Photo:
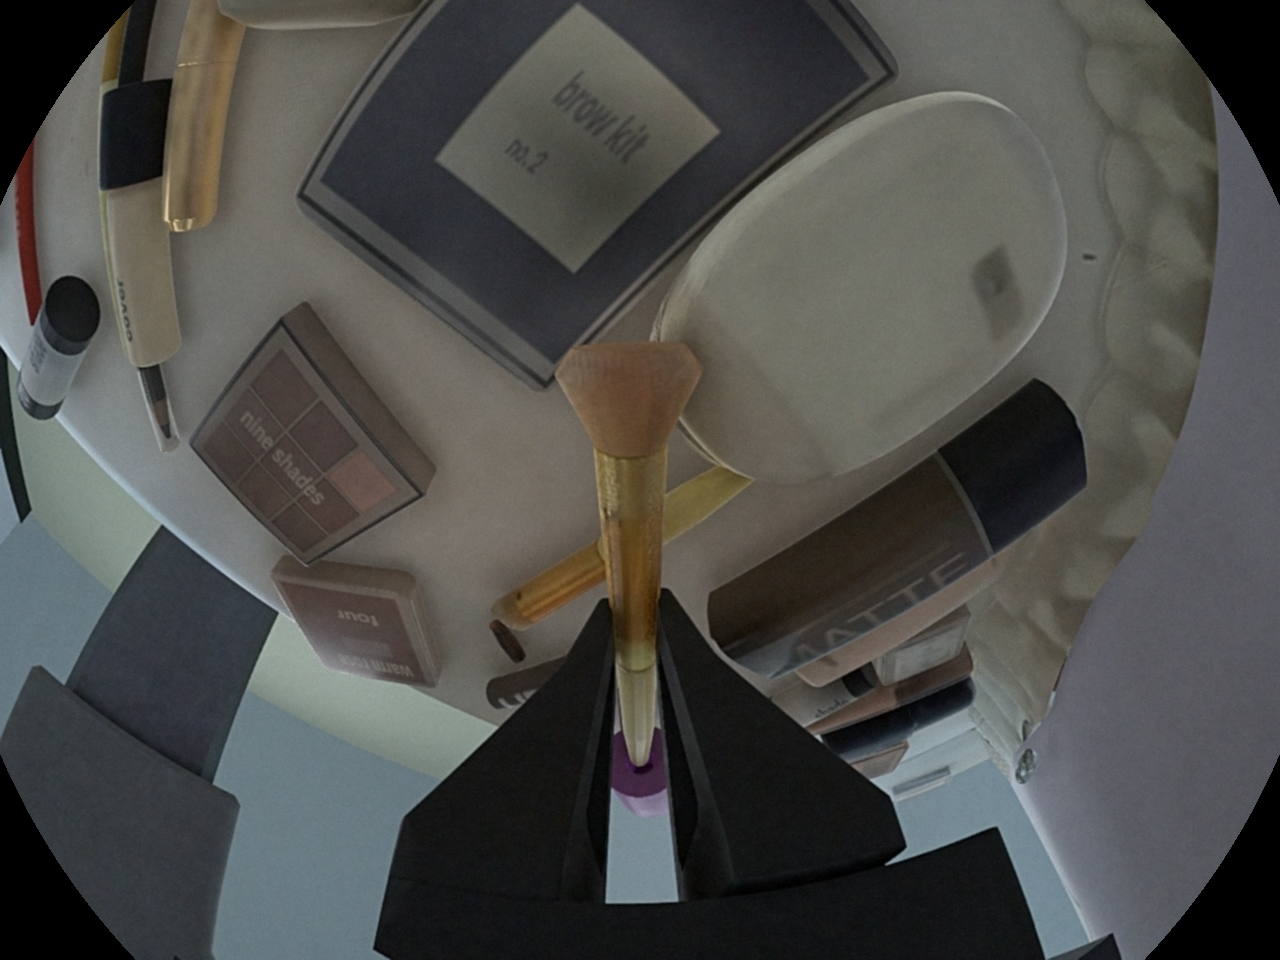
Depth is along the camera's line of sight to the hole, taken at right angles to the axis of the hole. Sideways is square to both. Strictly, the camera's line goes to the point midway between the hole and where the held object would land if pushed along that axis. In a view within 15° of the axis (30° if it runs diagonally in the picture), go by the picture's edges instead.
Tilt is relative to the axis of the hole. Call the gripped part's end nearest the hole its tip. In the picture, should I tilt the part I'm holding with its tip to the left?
No
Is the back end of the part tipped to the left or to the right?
right
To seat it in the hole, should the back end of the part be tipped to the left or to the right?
left
